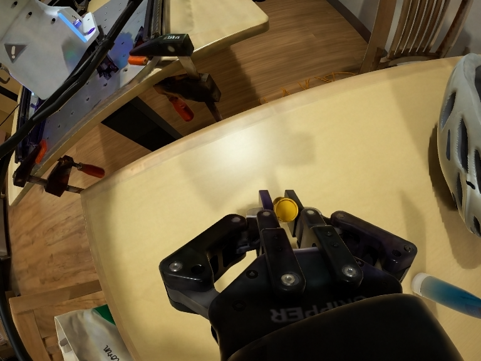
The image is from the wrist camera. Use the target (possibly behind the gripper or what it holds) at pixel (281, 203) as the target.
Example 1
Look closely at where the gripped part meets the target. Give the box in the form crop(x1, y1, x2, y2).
crop(230, 180, 330, 280)
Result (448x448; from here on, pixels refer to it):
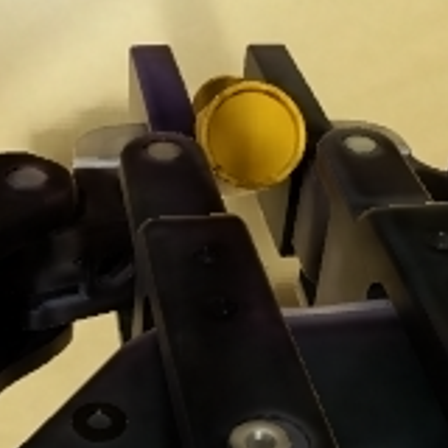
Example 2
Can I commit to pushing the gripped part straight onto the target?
Not yet. Swing the gripped part's back end 9° left and 6° down in the image, pivoting on its bottom. Move the gripped part 0.6 mm right and 8.3 mm up in the image. Then push it straight on.
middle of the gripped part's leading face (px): [233, 147]
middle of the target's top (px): [229, 106]
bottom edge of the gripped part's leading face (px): [234, 196]
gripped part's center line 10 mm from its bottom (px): [246, 139]
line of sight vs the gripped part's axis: 13°
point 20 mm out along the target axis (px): [232, 100]
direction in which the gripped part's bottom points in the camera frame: [-0.01, 0.27, 0.96]
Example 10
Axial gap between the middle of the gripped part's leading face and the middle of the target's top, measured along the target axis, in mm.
Unclear when looking along the axis: roughly 24 to 43 mm. A look from the side would help.
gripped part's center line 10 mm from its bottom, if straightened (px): [235, 146]
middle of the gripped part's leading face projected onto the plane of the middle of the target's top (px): [226, 150]
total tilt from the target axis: 11°
